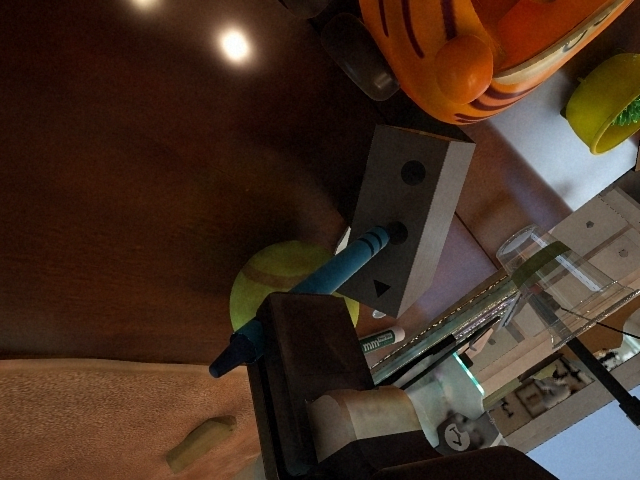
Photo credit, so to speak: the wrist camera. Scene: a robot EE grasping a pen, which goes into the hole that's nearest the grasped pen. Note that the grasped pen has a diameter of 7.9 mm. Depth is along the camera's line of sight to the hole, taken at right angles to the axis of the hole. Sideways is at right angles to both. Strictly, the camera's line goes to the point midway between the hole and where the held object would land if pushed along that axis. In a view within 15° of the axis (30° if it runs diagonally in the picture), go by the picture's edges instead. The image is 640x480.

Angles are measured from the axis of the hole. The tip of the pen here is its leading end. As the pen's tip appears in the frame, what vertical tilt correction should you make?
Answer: Tip tilted down

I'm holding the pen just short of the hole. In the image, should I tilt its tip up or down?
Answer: Down

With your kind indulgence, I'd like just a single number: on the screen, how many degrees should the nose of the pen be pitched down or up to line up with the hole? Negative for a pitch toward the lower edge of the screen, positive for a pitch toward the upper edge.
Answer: -8°

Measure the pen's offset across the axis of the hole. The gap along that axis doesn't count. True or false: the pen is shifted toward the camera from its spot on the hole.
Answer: False

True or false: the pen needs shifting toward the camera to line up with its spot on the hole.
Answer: True

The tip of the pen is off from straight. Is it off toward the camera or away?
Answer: toward

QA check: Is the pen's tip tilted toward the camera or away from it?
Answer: The tip is tilted 7° toward the camera.

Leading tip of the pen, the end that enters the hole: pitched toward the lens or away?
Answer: Toward the lens
